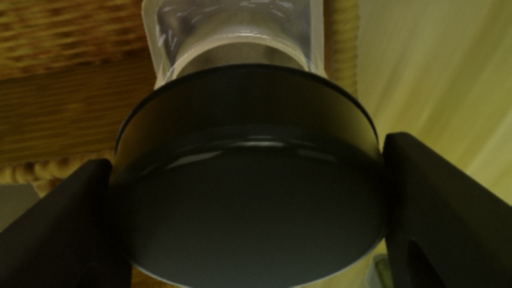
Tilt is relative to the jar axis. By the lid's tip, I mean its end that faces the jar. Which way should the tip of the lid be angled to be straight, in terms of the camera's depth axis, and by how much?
Away from the camera, 8°

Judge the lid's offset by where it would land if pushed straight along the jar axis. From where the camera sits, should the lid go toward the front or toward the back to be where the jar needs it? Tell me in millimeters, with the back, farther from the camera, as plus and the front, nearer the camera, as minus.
+2 mm

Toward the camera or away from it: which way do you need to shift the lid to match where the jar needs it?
Away
